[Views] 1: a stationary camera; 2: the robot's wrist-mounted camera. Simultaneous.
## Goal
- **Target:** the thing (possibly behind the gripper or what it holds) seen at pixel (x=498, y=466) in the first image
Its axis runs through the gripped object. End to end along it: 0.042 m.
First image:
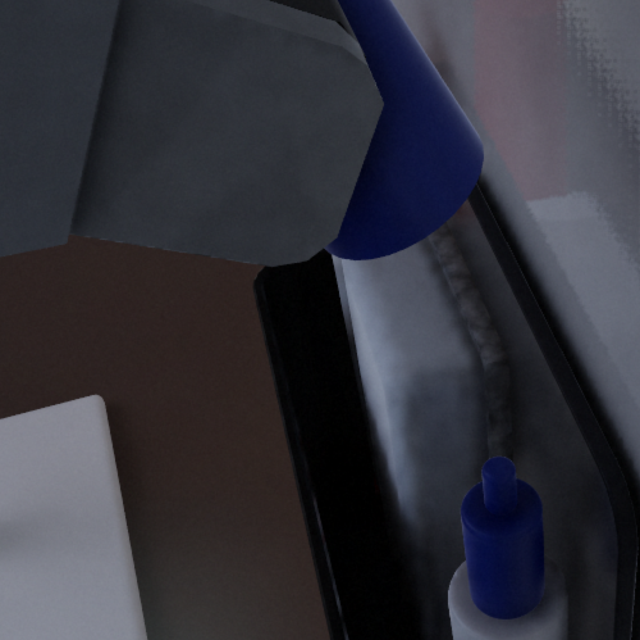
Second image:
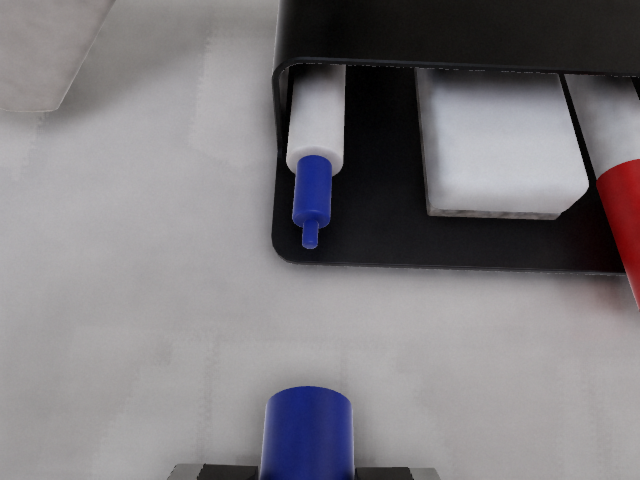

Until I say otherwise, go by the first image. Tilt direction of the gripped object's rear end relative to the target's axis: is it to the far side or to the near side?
Near side
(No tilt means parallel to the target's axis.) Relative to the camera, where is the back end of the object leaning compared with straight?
Toward the camera
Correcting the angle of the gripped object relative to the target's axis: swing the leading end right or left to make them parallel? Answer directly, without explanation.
Left
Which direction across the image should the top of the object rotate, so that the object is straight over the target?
Right
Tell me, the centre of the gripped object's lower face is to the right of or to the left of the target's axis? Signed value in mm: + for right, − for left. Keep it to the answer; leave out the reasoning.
-8.4
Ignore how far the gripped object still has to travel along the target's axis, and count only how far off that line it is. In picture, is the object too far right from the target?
No
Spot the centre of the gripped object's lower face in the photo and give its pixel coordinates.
(397, 186)
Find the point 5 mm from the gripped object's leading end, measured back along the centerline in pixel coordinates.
(371, 149)
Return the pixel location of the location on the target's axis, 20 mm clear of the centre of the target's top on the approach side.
(492, 350)
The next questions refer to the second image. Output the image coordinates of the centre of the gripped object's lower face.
(309, 409)
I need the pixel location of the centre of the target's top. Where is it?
(309, 246)
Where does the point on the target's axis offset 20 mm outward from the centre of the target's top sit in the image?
(306, 316)
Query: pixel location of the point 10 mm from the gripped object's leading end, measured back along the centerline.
(307, 456)
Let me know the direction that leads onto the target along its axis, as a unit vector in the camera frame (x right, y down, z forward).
[0.03, -0.90, 0.43]
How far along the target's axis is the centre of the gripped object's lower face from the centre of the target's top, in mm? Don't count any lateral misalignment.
43.1 mm
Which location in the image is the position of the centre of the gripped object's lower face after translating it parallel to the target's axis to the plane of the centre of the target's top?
(315, 233)
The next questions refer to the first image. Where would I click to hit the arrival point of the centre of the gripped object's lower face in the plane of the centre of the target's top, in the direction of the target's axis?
(432, 473)
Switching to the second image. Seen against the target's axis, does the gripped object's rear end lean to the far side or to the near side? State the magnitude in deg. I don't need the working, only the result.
24° to the near side
